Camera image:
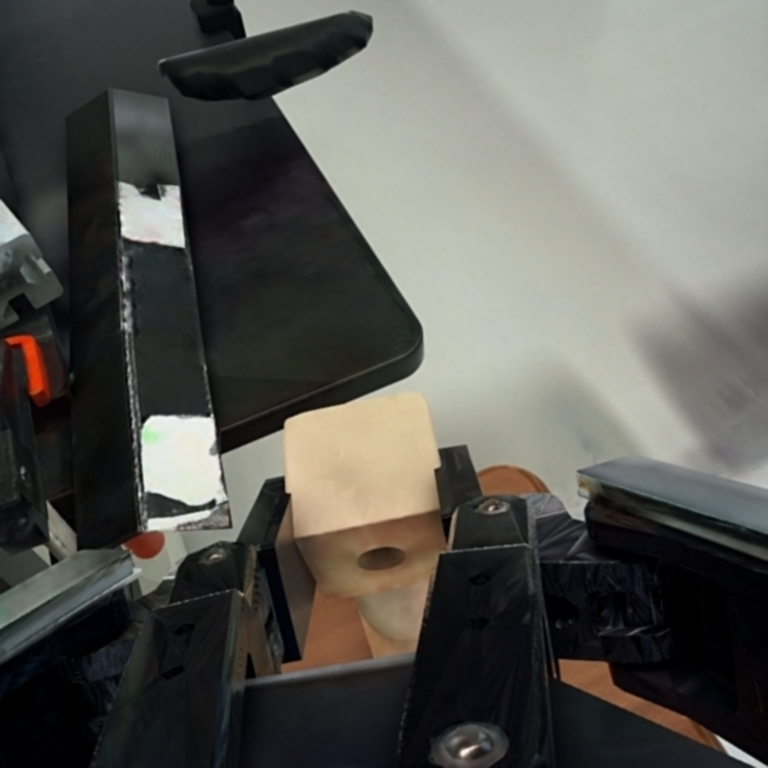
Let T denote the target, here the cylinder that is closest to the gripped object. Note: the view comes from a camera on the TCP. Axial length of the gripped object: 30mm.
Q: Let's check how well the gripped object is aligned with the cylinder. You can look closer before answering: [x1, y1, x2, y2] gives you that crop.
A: [270, 440, 560, 730]
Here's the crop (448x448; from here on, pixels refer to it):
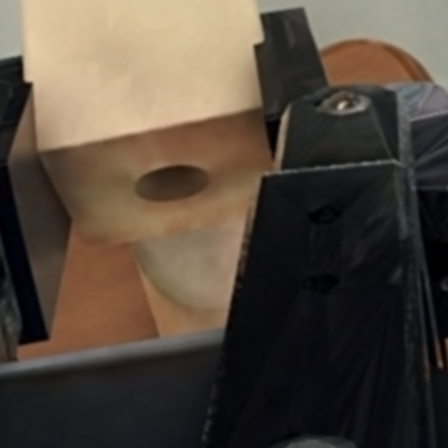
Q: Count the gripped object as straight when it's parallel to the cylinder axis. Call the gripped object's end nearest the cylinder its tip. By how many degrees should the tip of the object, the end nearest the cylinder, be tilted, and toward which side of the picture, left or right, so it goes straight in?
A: 4° to the left
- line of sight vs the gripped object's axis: 28°
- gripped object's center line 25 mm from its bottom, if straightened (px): (160, 50)
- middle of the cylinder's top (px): (220, 219)
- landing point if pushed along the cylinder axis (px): (189, 206)
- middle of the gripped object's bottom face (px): (177, 139)
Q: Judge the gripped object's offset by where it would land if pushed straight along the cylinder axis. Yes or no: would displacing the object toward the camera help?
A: Yes
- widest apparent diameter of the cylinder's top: 186 px
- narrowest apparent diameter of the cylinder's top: 176 px
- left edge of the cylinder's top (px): (128, 235)
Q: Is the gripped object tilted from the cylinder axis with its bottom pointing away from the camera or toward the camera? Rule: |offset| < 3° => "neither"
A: neither
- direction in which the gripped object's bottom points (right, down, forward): [0.16, 0.60, 0.78]
